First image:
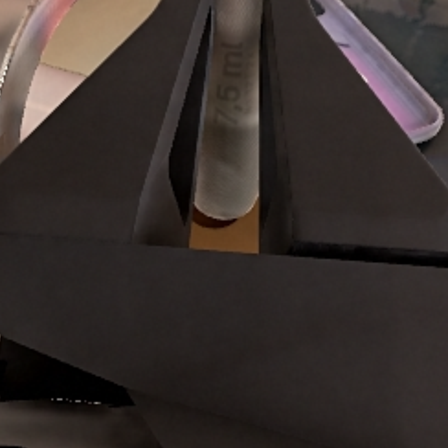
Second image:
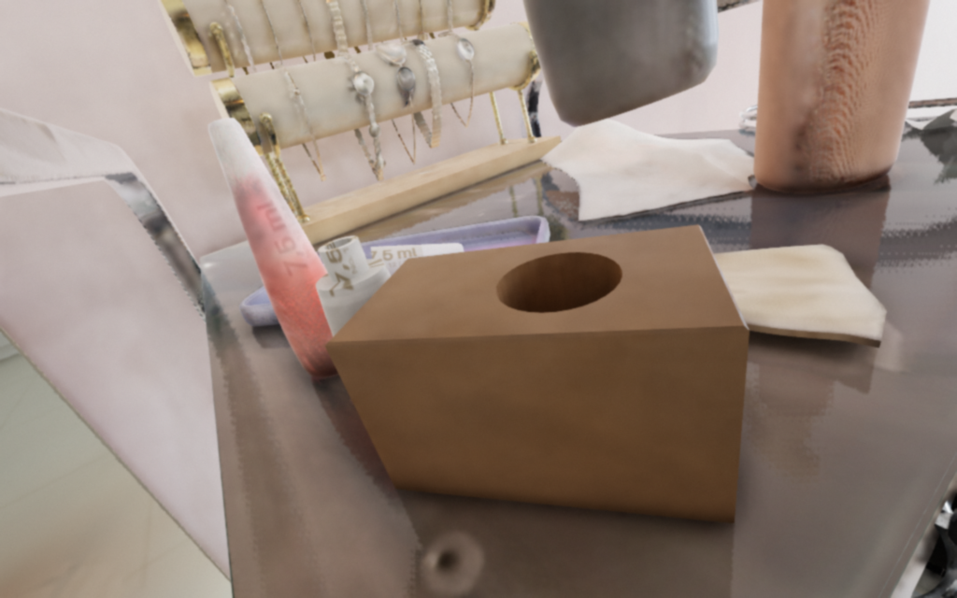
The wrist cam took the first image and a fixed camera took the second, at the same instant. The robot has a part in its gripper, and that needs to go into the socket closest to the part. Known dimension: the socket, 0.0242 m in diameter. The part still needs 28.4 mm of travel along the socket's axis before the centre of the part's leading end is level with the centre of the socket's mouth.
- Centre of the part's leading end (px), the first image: [223, 197]
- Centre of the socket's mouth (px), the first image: [213, 201]
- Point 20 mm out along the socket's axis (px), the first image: [214, 172]
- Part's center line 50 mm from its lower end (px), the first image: [232, 73]
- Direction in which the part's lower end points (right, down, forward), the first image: [-0.01, 0.72, 0.70]
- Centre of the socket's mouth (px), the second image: [556, 279]
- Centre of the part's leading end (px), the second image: [635, 105]
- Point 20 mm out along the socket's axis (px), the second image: [539, 176]
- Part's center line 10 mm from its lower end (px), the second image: [620, 28]
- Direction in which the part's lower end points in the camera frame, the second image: [0.33, 0.87, 0.35]
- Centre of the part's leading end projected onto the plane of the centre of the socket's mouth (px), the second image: [644, 278]
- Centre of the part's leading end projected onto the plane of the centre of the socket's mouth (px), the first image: [221, 237]
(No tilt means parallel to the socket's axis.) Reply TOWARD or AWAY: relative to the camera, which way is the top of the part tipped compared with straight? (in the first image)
AWAY
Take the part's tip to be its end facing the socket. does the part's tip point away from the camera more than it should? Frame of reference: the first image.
no
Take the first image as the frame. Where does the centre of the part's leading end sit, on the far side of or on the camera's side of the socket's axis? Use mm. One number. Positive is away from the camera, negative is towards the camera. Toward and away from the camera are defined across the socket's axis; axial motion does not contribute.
-15.6
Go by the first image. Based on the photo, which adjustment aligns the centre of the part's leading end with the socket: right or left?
Left
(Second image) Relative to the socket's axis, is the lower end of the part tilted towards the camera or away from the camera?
Towards
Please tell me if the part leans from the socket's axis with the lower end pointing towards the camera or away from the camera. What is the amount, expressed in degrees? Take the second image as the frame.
Towards, 4 deg
